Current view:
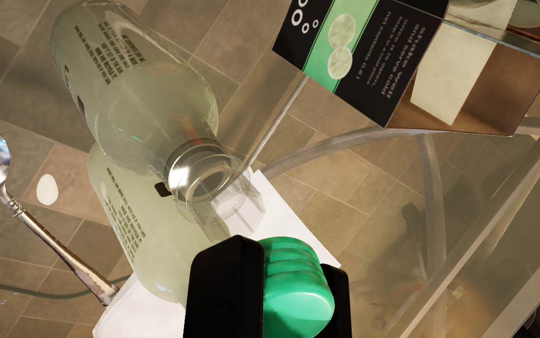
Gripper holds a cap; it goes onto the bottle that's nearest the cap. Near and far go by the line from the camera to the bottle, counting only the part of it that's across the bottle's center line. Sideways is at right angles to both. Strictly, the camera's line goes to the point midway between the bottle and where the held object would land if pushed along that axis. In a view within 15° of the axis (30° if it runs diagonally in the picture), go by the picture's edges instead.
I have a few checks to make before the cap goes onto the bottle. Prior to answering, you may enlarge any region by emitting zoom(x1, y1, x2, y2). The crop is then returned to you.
zoom(130, 98, 370, 338)
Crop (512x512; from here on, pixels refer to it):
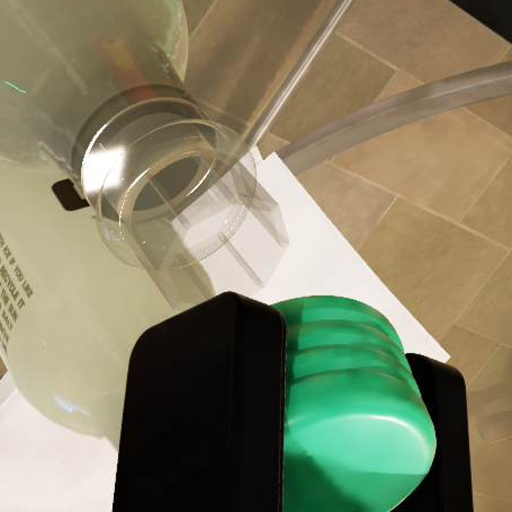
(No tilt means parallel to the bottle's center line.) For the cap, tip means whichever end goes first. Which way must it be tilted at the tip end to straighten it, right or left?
left
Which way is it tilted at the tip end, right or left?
right
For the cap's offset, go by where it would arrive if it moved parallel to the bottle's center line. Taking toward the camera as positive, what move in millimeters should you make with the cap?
-1 mm
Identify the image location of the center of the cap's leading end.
(296, 365)
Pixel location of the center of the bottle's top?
(225, 257)
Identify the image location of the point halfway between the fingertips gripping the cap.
(293, 356)
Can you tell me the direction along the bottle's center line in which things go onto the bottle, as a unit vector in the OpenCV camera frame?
[-0.50, -0.50, 0.71]
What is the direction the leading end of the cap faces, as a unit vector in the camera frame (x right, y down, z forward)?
[-0.23, -0.62, 0.75]
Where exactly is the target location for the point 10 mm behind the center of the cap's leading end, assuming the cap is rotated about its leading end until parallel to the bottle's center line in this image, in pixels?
(338, 419)
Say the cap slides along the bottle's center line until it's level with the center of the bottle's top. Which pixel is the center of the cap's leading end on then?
(215, 259)
